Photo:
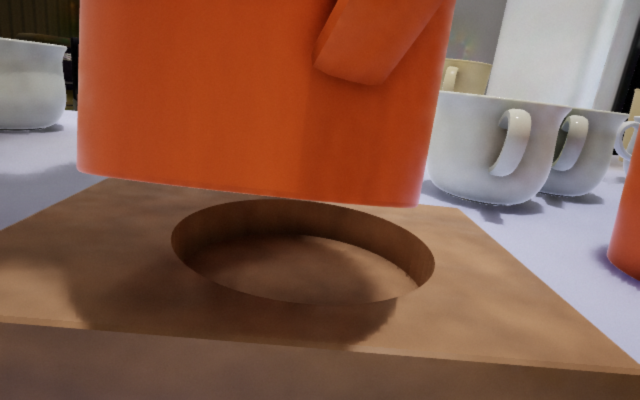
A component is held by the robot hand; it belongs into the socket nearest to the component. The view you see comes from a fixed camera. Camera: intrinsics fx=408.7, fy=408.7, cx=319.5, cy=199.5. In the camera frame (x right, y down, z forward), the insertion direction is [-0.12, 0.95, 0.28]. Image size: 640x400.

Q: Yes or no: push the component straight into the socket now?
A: No. Swing the component's tail end 14.3° toward the camera, pivoting on its leading end. Move the component 13 mm right and 21 mm away from the camera. Then guide it straight in.
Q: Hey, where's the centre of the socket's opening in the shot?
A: (305, 237)
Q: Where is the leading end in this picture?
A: (257, 189)
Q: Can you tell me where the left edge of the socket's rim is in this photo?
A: (176, 225)
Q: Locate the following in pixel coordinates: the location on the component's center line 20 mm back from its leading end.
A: (267, 97)
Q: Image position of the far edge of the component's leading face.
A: (265, 187)
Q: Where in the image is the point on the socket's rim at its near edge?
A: (308, 304)
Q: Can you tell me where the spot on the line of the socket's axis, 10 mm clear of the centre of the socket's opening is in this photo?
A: (309, 203)
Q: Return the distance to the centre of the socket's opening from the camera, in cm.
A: 11.5 cm
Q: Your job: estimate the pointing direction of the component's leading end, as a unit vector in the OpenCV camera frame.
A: [-0.11, 0.99, 0.03]
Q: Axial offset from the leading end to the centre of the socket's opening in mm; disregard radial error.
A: 18 mm
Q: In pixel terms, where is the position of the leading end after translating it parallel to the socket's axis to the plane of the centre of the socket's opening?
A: (252, 265)
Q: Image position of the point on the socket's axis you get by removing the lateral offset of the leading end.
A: (312, 174)
